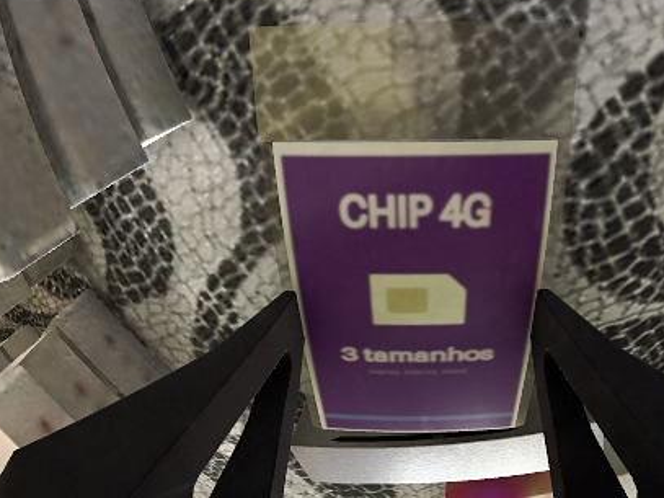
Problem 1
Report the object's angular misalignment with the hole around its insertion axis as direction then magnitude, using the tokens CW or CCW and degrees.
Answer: CCW 5
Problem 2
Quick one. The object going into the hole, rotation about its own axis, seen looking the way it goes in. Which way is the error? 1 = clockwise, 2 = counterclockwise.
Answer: 2
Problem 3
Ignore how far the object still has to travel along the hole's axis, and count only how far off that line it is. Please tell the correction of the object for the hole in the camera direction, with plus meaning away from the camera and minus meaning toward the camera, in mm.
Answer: +9.5 mm
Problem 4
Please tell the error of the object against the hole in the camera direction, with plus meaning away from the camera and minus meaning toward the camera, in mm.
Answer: -9.5 mm
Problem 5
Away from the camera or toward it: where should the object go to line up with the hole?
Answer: Away from it
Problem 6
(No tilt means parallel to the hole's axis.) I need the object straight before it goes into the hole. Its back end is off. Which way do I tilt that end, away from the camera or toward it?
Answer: Away from the camera.
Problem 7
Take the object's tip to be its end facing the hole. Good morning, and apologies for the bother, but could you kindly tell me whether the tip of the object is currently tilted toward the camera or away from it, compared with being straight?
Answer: Away
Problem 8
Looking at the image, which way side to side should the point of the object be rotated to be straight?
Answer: Right
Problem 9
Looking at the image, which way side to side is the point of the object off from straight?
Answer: Left
